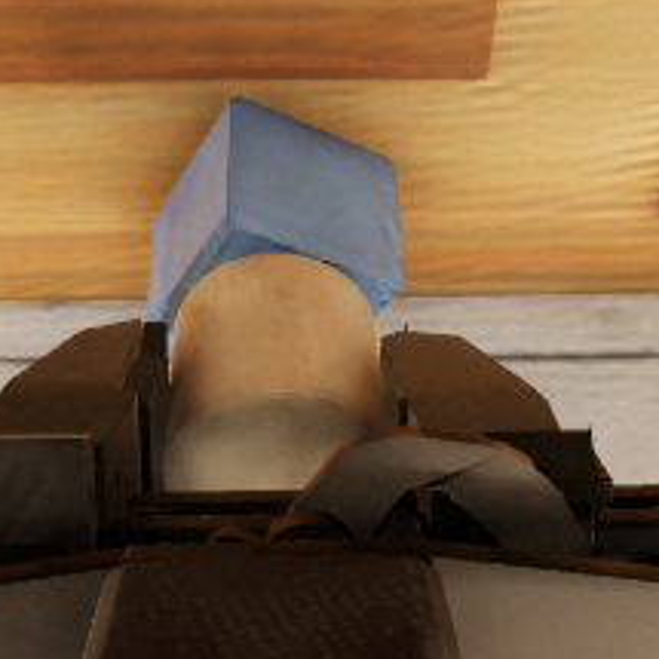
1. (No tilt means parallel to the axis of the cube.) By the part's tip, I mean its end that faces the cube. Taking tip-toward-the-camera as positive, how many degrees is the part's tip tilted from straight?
-11.5 degrees

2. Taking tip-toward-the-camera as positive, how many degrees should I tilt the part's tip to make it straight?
11.5 degrees

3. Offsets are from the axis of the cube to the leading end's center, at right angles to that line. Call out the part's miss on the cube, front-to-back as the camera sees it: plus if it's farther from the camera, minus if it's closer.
-5 mm

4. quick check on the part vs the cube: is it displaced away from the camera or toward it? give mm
toward the camera, 5 mm
